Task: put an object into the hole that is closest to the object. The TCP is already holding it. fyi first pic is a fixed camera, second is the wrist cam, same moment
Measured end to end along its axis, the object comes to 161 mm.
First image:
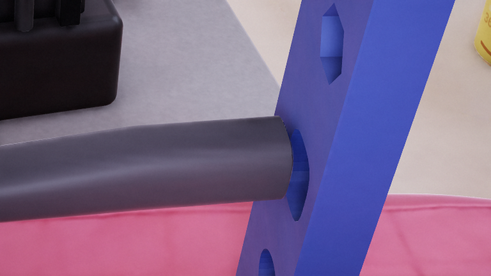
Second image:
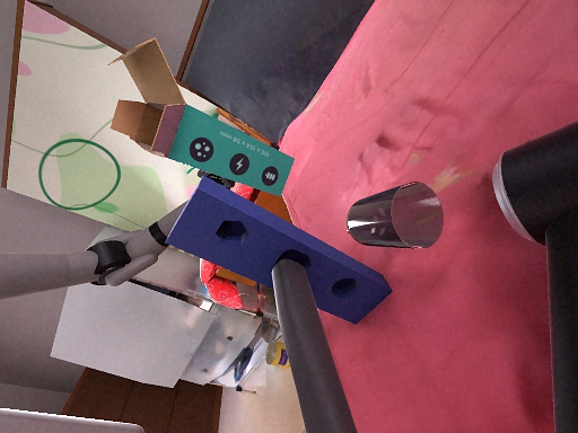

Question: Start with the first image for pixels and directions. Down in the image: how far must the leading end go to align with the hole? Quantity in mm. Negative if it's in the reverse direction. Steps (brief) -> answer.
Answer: Leading end at [281, 157], hole at [296, 175]
Gap along the axis ≈ 3.6 mm
Pushed straight in, it lands at [292, 157]
Its miss has a component of 18.2 px up in the image
Scale that way ≈ 3.25 px/mm
Offset = 18.2 / 3.25 = 5.6 mm
So: 5.6
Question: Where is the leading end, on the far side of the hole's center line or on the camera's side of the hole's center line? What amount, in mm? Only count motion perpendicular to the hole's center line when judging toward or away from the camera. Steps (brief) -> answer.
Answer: The first image: leading end at [281, 157], hole at [296, 175]
The second image: leading end at [288, 271], hole at [294, 263]
Let g be the gap along the axis, d the offset away from the first image's camera, and s the offset downward in the first image
s ≈ -5.6 mm
In the first image it looks 4.3 mm out along the axis: 0.96 g + 0.27 d = 4.3
In the second image it looks 4.9 mm out along the axis: 0.65 g + 0.76 d - 0.04 s = 4.9
Solving: g = 3.6 mm, d = 3.1 mm
So: 3.1 mm to the far side
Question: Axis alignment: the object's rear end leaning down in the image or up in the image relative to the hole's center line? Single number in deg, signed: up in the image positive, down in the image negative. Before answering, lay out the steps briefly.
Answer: Leading end at [281, 157]
50 mm back along its center line: [121, 168]
If it were straight, that would be at [120, 162]
The difference has a component of 6.0 px down in the image
At about 3.35 px/mm, that's 6.0 / 3.35 = 1.8 mm
Its rear end leans asin(1.8 / 50) = 2° that way, so its leading end points up in the image
So: -2
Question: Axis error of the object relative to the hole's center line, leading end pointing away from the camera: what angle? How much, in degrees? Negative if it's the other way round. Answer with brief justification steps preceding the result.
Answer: If it were straight, the object would be seen about 75° from end-on
It's seen about 72° from end-on
Its rear end leans 75 - 72 = 3° towards the camera, so its leading end points away from the camera
So: 3
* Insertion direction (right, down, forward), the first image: [0.97, -0.03, 0.24]
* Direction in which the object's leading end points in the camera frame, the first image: [0.96, -0.06, 0.29]
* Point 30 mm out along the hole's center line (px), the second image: [299, 291]
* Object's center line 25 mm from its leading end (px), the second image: [293, 293]
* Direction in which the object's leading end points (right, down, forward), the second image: [-0.14, -0.44, 0.89]
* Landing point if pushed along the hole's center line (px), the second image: [287, 268]
